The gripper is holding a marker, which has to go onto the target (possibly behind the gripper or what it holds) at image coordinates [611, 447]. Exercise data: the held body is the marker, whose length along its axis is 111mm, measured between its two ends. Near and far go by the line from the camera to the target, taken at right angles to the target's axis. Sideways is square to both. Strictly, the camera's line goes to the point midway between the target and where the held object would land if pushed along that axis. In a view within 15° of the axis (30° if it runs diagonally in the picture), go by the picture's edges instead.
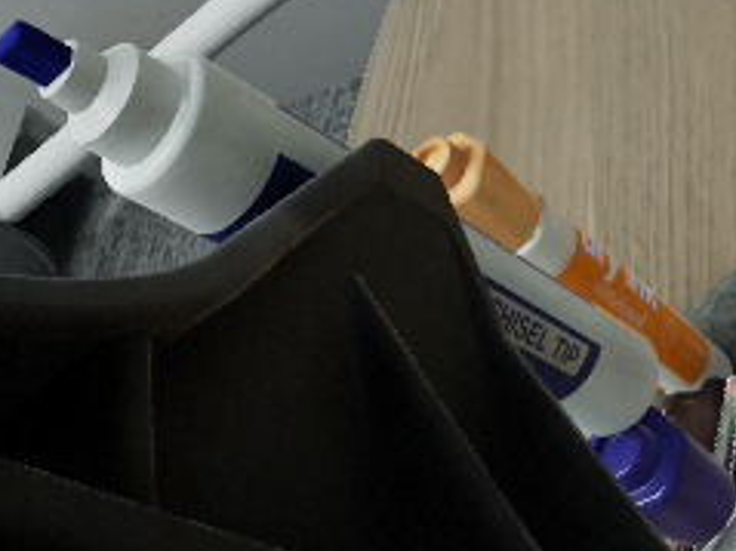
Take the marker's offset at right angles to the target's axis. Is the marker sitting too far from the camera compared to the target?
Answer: Yes
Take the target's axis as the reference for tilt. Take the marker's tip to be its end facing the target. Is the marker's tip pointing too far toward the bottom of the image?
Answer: No
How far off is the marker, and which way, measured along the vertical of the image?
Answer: 8.4 mm toward the top
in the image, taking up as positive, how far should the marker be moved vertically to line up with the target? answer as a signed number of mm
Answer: -8.4 mm
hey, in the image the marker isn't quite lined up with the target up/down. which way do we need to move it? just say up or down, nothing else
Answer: down
